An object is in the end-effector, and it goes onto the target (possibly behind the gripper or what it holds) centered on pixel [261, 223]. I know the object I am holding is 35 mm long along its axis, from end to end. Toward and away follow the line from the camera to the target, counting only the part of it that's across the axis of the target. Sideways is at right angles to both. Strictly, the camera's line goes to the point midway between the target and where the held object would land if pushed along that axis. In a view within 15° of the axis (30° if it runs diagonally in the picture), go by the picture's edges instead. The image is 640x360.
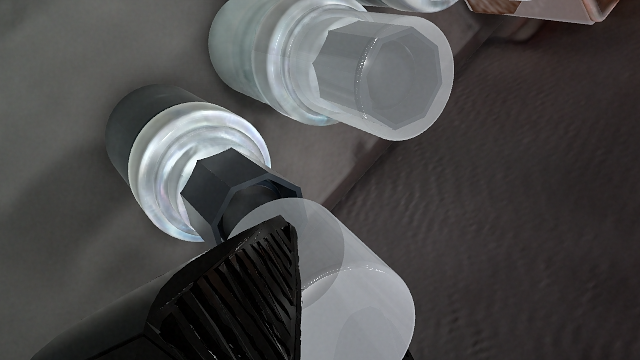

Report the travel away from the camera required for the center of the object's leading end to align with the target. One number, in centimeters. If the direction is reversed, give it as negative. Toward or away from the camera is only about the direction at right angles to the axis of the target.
-0.76
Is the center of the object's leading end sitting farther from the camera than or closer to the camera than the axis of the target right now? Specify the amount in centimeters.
Farther, 0.76 cm
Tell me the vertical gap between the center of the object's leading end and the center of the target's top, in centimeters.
0.62 cm
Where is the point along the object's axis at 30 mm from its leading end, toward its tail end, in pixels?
(333, 324)
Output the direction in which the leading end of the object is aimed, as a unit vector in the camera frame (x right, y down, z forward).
[-0.37, -0.31, 0.88]
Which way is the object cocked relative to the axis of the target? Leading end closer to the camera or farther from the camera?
Farther
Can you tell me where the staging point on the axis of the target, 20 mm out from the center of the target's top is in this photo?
(300, 256)
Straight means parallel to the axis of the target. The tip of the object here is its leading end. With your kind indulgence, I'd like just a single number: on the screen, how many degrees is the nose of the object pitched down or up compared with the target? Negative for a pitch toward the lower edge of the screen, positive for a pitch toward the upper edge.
+5.8°
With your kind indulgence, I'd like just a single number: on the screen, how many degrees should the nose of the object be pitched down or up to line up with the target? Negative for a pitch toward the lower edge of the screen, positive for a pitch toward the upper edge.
-5.8°
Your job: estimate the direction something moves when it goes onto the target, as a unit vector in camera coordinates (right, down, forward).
[-0.49, -0.29, 0.82]
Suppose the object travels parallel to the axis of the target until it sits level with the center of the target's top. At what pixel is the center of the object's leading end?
(273, 248)
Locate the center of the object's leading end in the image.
(285, 258)
